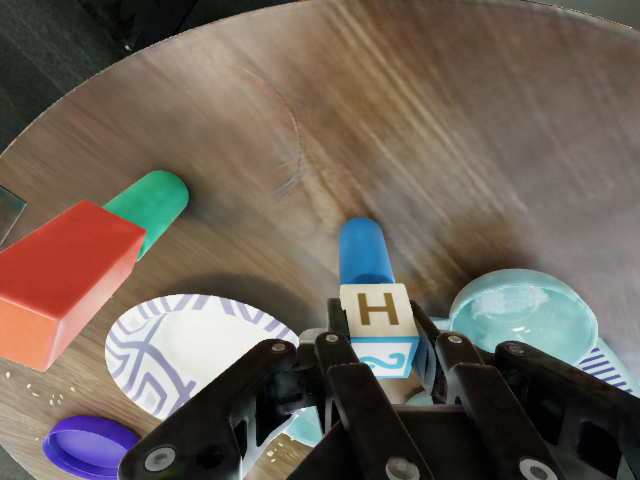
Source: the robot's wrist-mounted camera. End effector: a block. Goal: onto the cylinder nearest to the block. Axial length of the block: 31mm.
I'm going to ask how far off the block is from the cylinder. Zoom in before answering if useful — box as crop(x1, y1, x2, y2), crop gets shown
crop(290, 230, 440, 380)
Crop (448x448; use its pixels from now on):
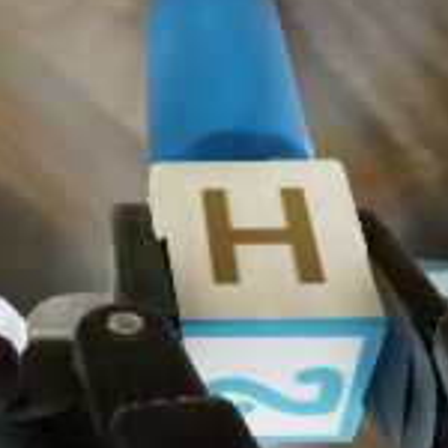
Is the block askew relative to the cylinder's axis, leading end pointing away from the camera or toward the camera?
Toward
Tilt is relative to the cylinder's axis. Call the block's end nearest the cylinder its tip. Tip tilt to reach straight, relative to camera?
8° away from the camera.
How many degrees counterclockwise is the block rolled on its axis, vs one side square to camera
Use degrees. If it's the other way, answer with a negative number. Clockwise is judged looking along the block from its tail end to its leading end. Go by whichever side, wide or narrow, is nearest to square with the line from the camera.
-11
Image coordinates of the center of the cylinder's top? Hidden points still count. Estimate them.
[233, 197]
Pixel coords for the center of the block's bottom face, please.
[236, 221]
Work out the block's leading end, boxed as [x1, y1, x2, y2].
[142, 155, 341, 279]
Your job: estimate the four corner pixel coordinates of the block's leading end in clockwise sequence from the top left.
[147, 159], [341, 155], [317, 276], [142, 279]
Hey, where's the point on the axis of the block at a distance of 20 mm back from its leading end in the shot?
[254, 323]
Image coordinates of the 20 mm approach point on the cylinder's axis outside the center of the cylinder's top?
[245, 281]
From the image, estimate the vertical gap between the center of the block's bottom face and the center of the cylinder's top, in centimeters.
0.62
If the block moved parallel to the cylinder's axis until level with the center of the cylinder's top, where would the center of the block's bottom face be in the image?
[233, 196]
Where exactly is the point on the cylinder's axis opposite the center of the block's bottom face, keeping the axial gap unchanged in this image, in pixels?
[237, 221]
